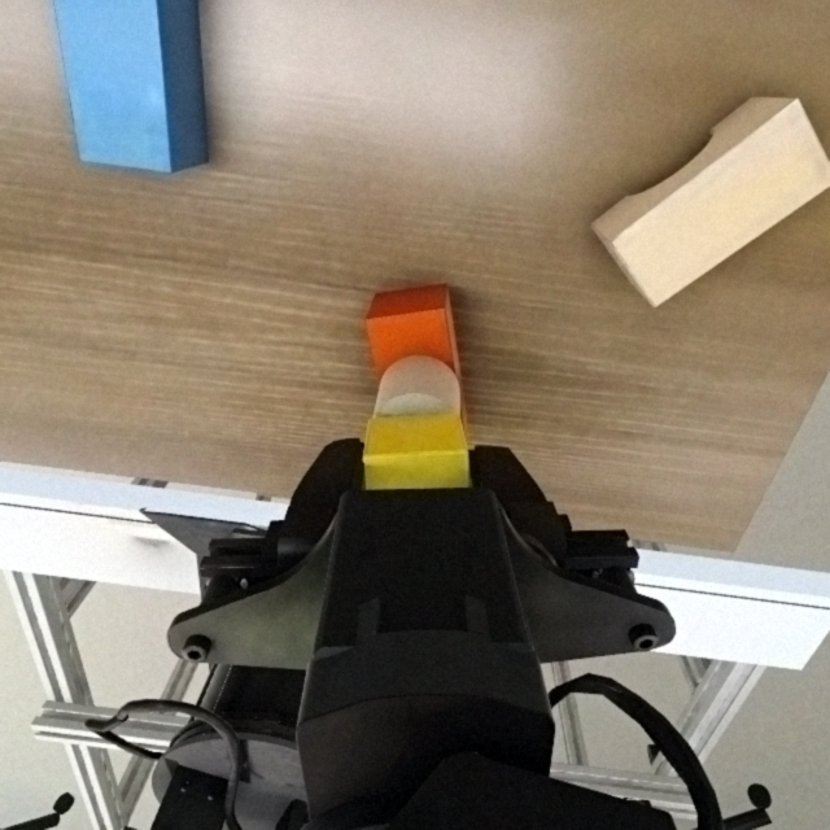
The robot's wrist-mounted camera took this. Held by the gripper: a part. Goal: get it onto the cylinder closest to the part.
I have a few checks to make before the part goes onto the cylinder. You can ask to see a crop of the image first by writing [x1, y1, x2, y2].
[300, 320, 510, 530]
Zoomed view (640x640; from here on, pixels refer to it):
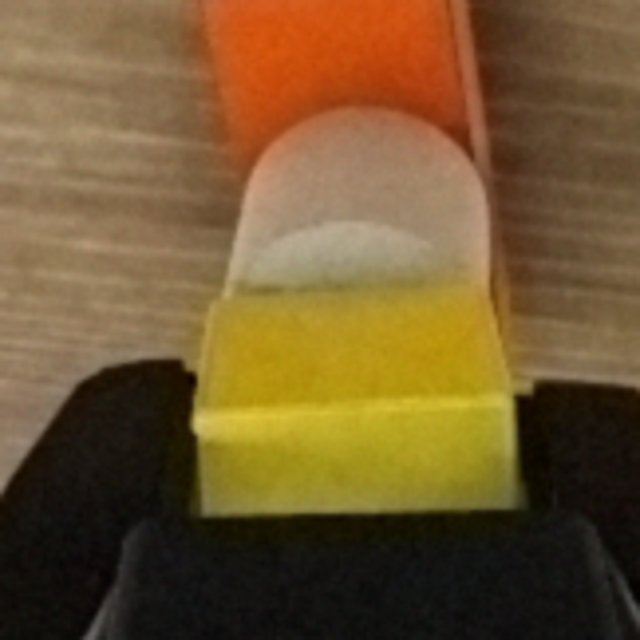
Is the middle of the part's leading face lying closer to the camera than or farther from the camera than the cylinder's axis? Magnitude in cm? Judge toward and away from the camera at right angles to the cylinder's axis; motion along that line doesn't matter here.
0.62 cm farther
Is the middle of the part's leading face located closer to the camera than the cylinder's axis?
no
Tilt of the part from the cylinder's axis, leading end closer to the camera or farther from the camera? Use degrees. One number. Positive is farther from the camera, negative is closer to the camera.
10
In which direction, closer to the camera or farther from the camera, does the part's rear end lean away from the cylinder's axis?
closer
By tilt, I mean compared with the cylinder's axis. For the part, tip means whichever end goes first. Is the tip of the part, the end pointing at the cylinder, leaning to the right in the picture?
No
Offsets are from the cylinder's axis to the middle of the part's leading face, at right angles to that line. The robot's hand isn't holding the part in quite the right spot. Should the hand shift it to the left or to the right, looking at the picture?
It should shift it to the left.
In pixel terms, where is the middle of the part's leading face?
(355, 414)
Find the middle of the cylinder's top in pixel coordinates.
(352, 344)
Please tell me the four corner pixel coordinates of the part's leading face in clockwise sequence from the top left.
(208, 295), (488, 280), (495, 527), (229, 541)
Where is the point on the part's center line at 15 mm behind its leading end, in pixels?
(357, 477)
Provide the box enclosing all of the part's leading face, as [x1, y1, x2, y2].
[208, 280, 495, 541]
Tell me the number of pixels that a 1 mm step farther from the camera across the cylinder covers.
7.8
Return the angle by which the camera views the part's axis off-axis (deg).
25
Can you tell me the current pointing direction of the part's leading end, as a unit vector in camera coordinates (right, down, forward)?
[-0.01, -0.35, 0.94]
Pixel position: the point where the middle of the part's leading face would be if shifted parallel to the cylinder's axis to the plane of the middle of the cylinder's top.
(357, 393)
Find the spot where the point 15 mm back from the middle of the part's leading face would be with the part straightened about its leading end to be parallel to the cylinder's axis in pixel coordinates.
(347, 498)
